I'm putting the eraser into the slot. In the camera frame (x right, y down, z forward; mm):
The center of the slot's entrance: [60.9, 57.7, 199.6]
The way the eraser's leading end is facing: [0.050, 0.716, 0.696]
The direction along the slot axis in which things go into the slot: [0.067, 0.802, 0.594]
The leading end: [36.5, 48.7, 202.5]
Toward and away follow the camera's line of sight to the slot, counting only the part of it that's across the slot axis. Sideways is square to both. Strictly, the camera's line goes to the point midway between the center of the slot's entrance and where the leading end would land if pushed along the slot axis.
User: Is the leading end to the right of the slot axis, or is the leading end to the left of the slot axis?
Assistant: Left

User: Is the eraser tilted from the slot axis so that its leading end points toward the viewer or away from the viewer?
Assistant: Away

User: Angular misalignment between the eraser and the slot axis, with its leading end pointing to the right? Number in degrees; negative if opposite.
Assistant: -3

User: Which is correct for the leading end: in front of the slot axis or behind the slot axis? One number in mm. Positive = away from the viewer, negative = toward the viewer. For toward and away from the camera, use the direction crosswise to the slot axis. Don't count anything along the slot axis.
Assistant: 1
